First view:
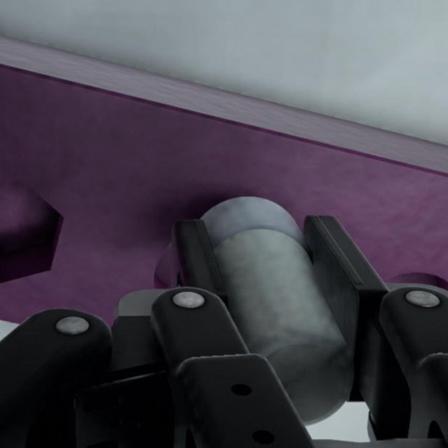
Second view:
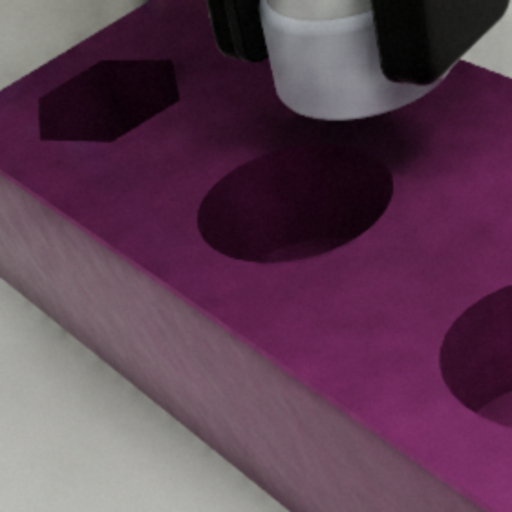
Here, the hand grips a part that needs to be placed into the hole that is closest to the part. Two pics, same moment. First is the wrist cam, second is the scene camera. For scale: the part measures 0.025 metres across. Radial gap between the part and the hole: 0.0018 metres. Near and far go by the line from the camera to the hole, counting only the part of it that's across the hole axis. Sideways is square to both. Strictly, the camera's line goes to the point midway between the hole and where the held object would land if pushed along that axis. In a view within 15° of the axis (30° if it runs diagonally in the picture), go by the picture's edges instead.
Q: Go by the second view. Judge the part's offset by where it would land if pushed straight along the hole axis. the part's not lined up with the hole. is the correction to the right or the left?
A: to the left
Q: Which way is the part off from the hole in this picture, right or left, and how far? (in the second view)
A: Right, 13.1 mm
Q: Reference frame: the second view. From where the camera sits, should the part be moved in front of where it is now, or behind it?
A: in front
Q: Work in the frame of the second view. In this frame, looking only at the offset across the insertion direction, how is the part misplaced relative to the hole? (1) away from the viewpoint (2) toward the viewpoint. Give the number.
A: 1
